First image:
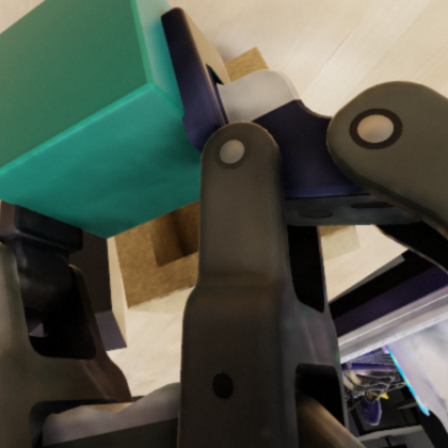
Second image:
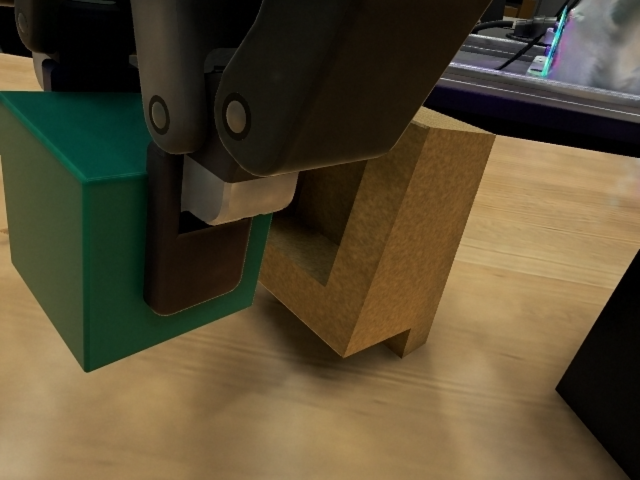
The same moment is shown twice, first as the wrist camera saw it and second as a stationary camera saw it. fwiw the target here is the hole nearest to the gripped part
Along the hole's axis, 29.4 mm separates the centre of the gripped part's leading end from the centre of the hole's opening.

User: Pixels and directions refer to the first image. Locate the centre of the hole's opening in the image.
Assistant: (198, 178)

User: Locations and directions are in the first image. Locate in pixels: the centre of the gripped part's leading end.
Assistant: (159, 142)

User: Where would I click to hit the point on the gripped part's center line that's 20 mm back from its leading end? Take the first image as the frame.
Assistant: (119, 111)

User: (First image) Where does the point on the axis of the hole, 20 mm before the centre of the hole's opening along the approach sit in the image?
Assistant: (175, 158)

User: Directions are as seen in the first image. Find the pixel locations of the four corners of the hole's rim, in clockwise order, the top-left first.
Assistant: (128, 150), (236, 96), (290, 215), (157, 267)

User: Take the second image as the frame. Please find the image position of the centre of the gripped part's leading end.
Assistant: (217, 199)

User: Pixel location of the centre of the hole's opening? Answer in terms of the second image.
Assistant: (296, 188)

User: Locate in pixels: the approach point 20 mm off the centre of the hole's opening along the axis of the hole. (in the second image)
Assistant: (245, 190)

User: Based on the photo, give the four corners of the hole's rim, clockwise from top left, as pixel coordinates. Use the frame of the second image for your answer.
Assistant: (269, 93), (373, 143), (325, 288), (241, 220)

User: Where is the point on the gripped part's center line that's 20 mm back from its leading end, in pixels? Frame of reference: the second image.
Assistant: (149, 211)

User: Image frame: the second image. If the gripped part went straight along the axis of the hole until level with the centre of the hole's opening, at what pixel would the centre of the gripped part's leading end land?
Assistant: (295, 194)

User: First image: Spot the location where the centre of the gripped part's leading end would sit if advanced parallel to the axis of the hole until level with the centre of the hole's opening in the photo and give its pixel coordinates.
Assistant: (196, 173)

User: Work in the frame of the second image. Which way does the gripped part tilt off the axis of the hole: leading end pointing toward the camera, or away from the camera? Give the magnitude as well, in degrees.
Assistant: away, 1 degree

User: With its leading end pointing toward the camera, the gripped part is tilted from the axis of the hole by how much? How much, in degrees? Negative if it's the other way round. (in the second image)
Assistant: -1

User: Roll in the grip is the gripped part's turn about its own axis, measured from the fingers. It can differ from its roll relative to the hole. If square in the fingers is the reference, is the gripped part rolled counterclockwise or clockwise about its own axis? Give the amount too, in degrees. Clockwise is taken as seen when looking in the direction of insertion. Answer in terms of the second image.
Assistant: clockwise, 1 degree

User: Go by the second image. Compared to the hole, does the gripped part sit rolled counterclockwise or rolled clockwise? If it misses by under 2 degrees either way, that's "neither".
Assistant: clockwise

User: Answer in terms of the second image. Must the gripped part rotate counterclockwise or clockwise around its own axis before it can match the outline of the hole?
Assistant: counterclockwise

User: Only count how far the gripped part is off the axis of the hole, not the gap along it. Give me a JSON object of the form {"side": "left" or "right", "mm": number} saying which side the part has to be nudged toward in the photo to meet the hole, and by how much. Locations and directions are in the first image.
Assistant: {"side": "right", "mm": 0.8}

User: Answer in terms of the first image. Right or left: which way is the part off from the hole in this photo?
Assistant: It's off to the left.
